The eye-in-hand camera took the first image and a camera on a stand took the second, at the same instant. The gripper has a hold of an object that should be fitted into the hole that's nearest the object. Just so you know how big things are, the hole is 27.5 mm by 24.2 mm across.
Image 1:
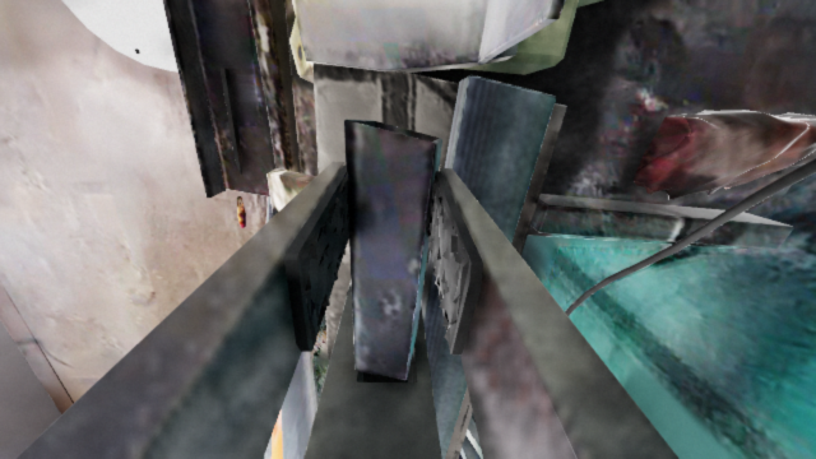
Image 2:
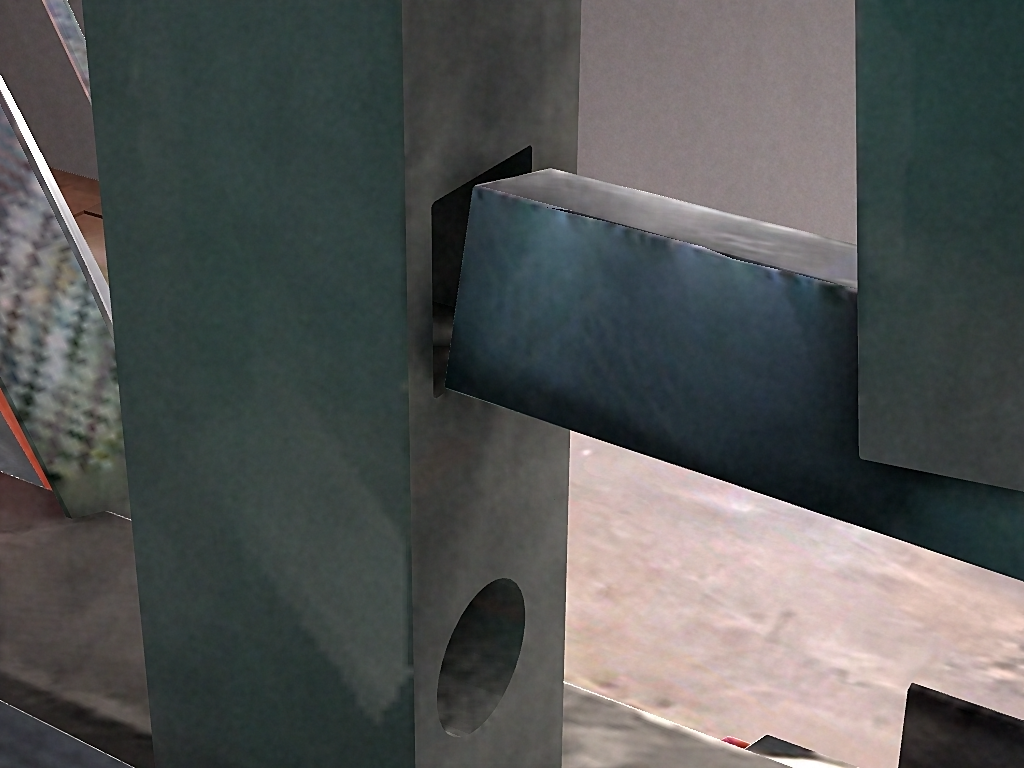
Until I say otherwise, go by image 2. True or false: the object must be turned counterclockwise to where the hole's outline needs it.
True
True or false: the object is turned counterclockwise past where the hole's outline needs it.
False
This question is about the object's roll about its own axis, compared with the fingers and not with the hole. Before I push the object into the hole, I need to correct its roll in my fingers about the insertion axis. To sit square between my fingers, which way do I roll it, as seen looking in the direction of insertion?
Counterclockwise
